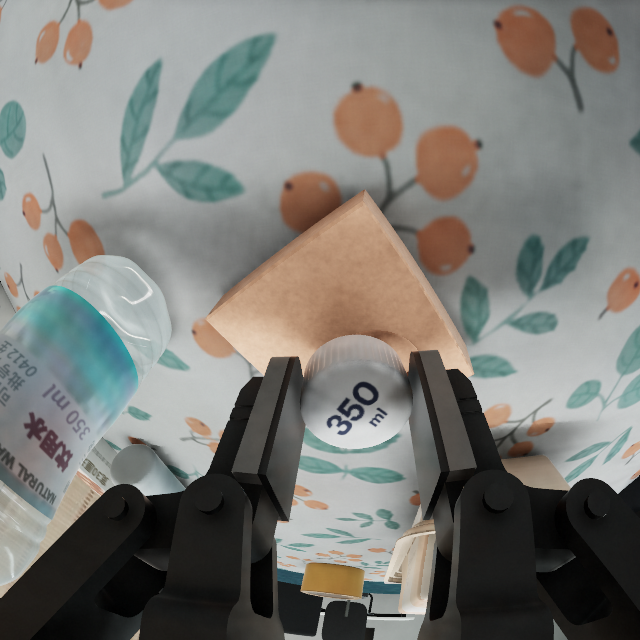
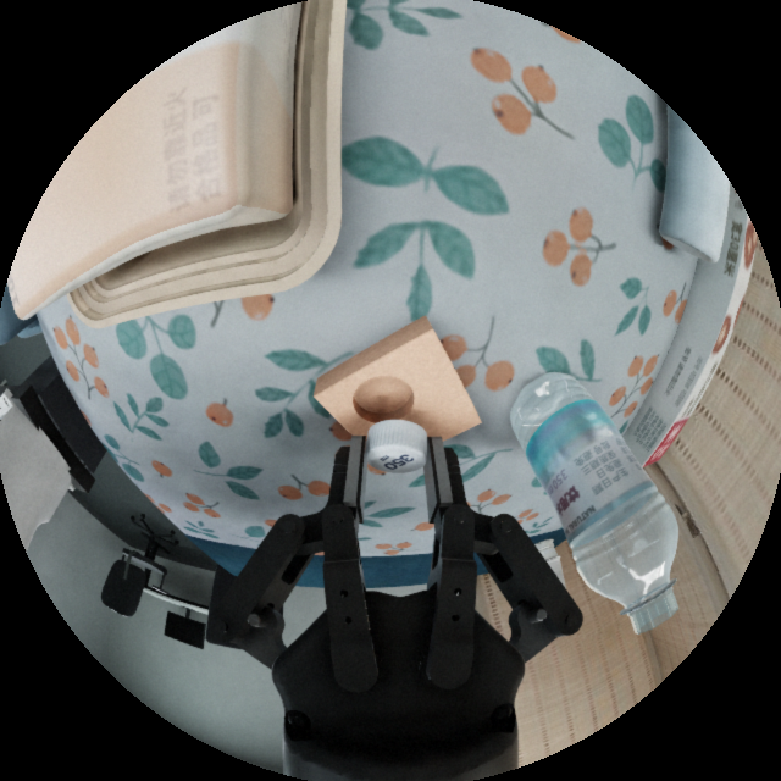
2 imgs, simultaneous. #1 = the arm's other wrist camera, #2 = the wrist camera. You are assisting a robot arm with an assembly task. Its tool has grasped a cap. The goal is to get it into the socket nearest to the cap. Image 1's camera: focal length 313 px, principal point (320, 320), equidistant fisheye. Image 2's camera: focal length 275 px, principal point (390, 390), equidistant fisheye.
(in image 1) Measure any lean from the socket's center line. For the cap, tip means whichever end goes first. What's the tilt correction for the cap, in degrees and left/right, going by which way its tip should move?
7.4° right
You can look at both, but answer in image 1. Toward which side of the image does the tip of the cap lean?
Left
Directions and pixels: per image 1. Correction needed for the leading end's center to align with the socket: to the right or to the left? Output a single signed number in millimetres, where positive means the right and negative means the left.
6.6
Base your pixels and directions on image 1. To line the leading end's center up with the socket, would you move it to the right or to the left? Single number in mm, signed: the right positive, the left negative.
6.6
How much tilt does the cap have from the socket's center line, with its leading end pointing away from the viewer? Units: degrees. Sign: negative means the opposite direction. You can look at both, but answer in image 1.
12.7
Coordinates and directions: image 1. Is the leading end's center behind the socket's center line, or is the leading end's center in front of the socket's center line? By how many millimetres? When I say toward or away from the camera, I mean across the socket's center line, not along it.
in front, 9.2 mm
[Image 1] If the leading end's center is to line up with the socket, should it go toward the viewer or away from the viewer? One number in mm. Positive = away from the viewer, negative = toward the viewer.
9.2
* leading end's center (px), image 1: (354, 380)
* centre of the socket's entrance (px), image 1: (375, 367)
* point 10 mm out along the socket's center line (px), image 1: (375, 388)
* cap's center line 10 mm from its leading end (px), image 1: (356, 400)
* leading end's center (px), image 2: (397, 435)
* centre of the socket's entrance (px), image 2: (383, 401)
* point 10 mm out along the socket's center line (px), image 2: (385, 414)
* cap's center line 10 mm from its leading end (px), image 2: (396, 453)
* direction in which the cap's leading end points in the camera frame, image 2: [0.07, -0.75, 0.65]
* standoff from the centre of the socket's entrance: 15.9 mm
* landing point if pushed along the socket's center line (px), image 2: (394, 414)
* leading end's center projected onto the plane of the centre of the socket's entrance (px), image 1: (358, 345)
